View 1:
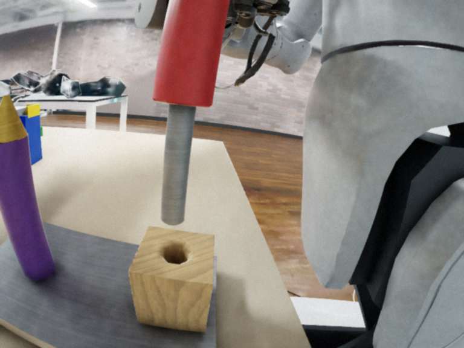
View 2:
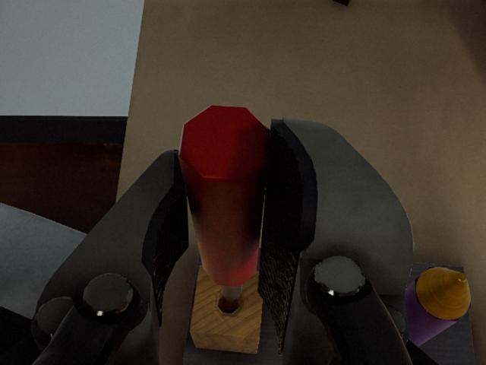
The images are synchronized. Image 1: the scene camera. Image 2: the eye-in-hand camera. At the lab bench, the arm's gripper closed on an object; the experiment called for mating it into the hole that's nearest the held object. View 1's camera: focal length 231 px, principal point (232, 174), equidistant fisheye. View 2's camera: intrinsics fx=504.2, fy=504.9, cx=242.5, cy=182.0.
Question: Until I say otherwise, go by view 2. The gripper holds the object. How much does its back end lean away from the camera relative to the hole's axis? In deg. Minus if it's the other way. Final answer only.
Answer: -2.9
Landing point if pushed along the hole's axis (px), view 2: (232, 300)
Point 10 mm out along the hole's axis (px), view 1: (176, 231)
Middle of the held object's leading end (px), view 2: (232, 290)
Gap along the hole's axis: 14.9 mm
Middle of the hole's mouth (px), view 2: (228, 300)

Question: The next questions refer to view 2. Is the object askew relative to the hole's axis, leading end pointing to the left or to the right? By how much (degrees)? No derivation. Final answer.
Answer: 0.3 deg right

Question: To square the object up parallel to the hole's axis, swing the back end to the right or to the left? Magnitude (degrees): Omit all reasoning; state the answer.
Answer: 0.3 deg right
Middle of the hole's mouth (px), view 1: (175, 251)

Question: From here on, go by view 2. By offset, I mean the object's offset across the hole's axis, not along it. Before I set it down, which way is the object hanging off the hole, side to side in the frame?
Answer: Right

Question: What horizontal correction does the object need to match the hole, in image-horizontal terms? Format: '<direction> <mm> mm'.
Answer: left 1.8 mm
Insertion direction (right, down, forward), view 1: [-0.16, 0.93, 0.34]
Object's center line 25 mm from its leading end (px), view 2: (231, 273)
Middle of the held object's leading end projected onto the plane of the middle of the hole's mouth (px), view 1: (171, 251)
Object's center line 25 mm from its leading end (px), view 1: (177, 151)
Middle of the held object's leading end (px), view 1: (172, 220)

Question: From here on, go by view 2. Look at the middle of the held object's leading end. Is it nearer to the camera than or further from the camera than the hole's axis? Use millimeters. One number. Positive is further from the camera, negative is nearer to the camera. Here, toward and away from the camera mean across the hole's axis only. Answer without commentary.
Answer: 0.0

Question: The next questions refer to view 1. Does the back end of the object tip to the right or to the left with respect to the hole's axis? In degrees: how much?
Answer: 0.3 deg right
